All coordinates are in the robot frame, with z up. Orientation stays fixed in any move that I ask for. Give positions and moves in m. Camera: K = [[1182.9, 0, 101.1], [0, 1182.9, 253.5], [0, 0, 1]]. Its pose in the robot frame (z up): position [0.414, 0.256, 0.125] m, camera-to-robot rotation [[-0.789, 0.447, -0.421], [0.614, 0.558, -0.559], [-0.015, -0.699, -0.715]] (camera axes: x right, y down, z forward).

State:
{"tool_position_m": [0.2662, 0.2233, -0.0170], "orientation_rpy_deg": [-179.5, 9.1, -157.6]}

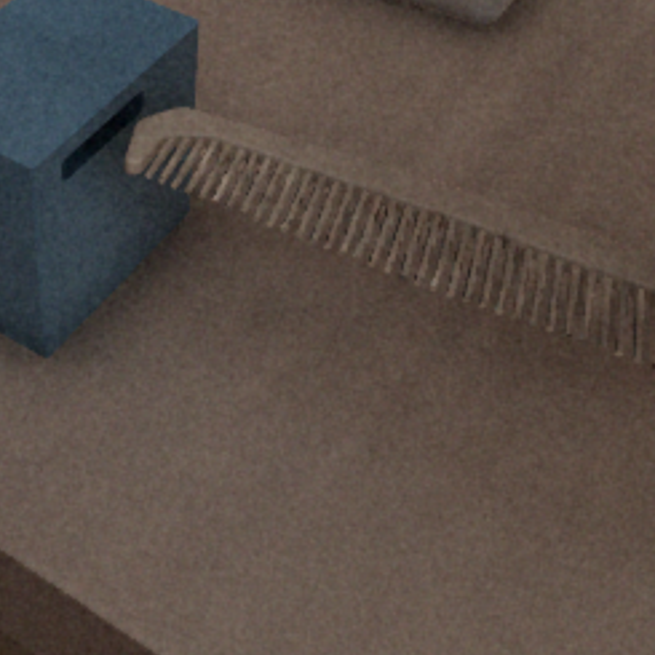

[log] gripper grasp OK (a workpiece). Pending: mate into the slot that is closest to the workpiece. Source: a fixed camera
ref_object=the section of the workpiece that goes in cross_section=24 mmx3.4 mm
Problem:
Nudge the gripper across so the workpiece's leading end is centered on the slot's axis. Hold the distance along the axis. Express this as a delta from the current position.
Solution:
[0.0019, 0.0005, -0.0031]
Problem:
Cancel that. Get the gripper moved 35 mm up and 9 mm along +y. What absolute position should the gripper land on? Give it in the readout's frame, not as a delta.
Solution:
[0.2662, 0.2323, 0.0180]
